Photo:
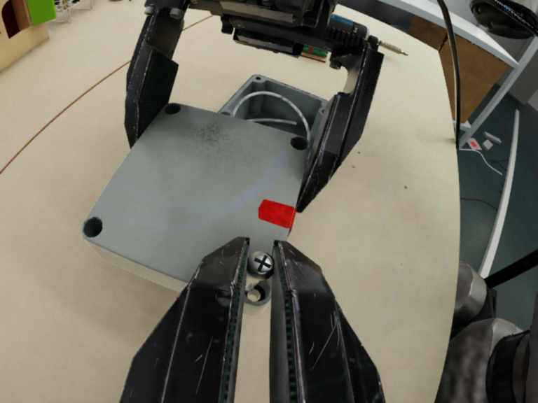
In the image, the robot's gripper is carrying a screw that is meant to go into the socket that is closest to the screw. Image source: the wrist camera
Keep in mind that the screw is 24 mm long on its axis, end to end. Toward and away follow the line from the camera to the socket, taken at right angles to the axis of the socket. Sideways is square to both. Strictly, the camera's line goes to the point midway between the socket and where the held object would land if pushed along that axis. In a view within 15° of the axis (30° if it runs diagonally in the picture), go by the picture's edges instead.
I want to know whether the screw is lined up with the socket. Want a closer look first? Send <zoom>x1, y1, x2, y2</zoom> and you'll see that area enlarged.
<zoom>200, 220, 300, 320</zoom>
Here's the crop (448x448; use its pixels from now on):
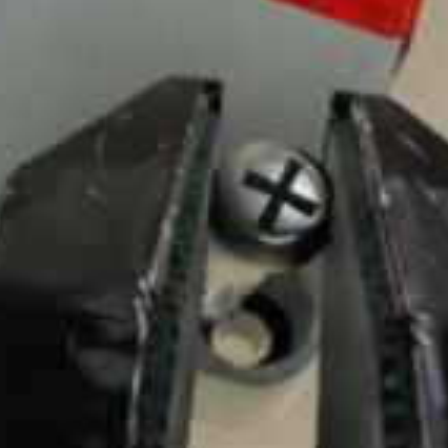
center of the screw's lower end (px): (206, 298)
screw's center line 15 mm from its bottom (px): (247, 240)
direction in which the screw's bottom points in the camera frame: [-0.23, 0.50, 0.83]
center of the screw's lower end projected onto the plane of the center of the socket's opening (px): (204, 303)
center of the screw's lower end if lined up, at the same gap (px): (256, 305)
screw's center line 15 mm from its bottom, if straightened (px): (229, 234)

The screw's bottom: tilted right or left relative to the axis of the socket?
left

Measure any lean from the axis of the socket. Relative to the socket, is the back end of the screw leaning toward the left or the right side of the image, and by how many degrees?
Toward the right side, 4 degrees

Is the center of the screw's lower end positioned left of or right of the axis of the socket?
left

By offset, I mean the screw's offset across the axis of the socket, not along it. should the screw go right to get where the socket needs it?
yes
